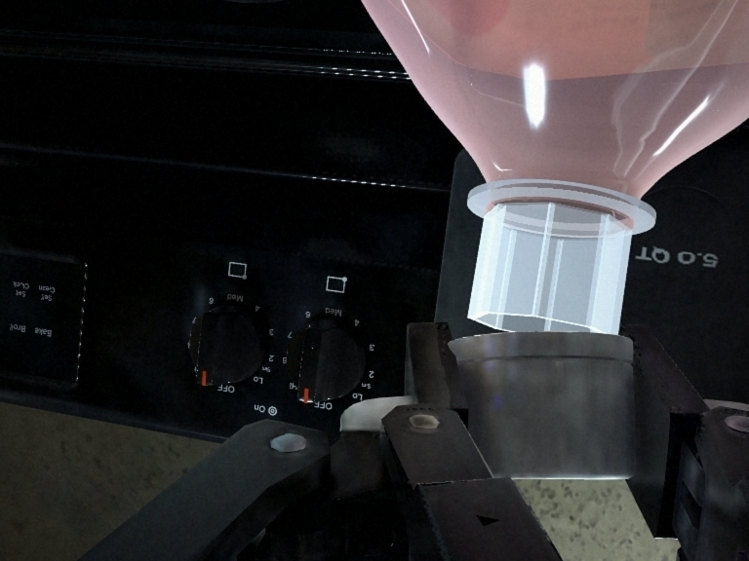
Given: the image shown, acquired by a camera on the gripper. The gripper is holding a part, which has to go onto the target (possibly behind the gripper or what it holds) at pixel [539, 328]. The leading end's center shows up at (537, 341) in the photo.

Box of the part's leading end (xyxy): [446, 326, 632, 354]
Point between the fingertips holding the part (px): (522, 372)
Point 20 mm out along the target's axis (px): (523, 440)
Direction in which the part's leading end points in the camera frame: [0.00, -0.98, 0.22]
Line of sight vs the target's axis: 81 degrees
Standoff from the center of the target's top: 3.0 mm
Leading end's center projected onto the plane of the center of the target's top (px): (539, 325)
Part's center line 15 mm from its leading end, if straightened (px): (524, 427)

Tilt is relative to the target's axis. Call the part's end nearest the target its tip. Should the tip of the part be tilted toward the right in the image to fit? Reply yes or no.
yes

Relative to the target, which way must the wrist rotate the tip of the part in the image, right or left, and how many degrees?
Right, 10 degrees

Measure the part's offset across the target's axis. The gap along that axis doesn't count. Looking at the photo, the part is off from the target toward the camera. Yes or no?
Yes

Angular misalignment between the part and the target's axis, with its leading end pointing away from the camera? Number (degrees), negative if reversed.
1

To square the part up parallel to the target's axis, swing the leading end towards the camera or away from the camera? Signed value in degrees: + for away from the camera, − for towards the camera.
-1
